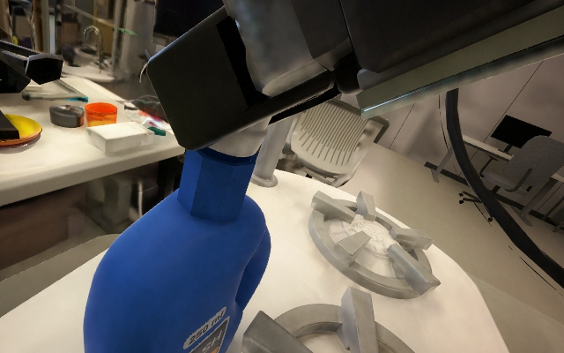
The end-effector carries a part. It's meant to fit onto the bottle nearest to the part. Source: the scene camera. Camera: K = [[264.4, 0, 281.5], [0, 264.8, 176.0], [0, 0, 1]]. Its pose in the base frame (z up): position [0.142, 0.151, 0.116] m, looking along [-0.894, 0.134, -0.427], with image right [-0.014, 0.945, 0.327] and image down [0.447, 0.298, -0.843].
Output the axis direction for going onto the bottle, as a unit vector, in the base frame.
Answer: [0.00, 0.00, -1.00]
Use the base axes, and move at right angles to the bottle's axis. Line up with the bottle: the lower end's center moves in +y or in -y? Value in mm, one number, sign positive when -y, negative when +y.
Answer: -4
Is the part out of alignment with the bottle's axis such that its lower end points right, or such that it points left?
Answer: left
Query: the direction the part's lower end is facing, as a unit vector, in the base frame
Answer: [-0.03, -0.21, -0.98]
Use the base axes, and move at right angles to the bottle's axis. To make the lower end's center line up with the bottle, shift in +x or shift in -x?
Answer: +x
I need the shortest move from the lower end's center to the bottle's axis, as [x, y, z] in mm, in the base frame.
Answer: [3.2, 3.6, 0.0]
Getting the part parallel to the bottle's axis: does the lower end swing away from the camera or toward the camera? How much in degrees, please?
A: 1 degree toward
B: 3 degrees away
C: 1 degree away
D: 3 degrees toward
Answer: D
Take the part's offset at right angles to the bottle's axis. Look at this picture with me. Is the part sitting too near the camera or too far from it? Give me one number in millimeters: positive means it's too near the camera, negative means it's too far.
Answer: -4 mm
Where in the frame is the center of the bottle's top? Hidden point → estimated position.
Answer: (225, 148)
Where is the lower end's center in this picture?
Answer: (217, 130)
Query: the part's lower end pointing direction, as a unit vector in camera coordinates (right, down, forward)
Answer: [-0.52, 0.75, 0.41]
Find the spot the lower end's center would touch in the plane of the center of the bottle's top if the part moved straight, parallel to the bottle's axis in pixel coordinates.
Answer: (215, 140)
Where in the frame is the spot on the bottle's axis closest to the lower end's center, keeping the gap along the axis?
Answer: (227, 137)
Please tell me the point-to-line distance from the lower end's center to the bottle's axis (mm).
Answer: 5
